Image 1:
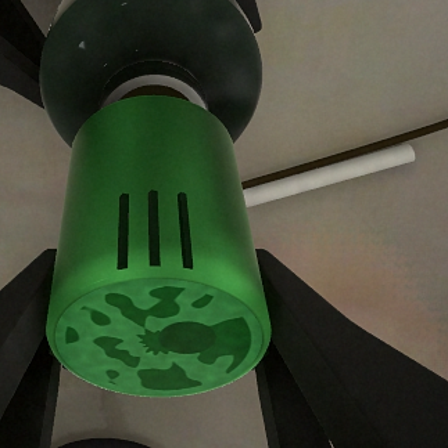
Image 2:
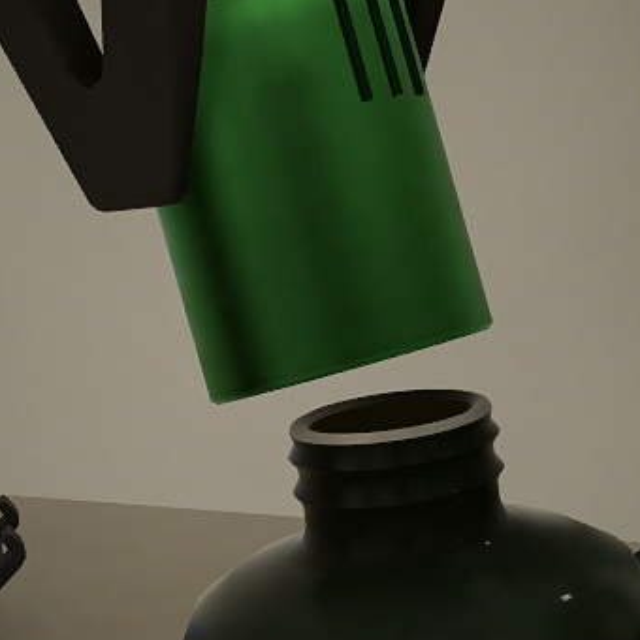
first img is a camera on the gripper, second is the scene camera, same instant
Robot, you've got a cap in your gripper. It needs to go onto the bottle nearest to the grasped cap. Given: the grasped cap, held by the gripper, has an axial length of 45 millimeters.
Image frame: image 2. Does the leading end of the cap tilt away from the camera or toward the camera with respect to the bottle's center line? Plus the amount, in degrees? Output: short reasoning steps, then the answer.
If it were straight, the cap would be seen about 80° from end-on
It's seen about 89° from end-on
Its tail end leans 89 - 80 = 9° away from the camera, so its leading end points toward the camera
Final answer: toward, 9 deg

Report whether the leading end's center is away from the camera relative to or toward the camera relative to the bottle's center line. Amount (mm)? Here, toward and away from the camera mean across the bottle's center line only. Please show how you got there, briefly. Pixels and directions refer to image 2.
Image 2: leading end at (353, 365), bottle at (389, 410)
Image 1: leading end at (151, 160), bottle at (153, 127)
Let g be the gap along the axis, d the offset away from image 2's camera, and s the offset to the right in image 2
s ≈ -3.7 mm
In image 2 it looks 6.2 mm out along the axis: 0.98 g + 0.2 d = 6.2
In image 1 it looks -1.0 mm across the axis (right is positive): -0.78 d - 0.63 s = -1.0
Solving: g = 5.5 mm, d = 4.3 mm
Final answer: away, 4.3 mm

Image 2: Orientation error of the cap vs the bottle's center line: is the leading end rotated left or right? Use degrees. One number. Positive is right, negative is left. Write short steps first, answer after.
Leading end at (353, 365)
30 mm back along its center line: (288, 134)
If it were straight, that would be at (319, 125)
The difference has a component of 33.4 px left
At about 8.09 px/mm, that's 33.4 / 8.09 = 4.1 mm
Its tail end leans asin(4.1 / 30) = 8° that way, so its leading end points right
Final answer: 8
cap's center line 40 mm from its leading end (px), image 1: (156, 315)
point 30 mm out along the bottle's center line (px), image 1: (159, 200)
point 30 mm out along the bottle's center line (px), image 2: (356, 167)
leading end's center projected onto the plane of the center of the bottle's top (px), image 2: (358, 407)
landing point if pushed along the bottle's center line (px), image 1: (151, 148)

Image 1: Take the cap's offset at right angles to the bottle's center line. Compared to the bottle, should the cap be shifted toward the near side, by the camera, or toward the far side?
Toward the near side, 5.5 mm.

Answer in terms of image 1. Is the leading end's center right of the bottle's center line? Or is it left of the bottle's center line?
left
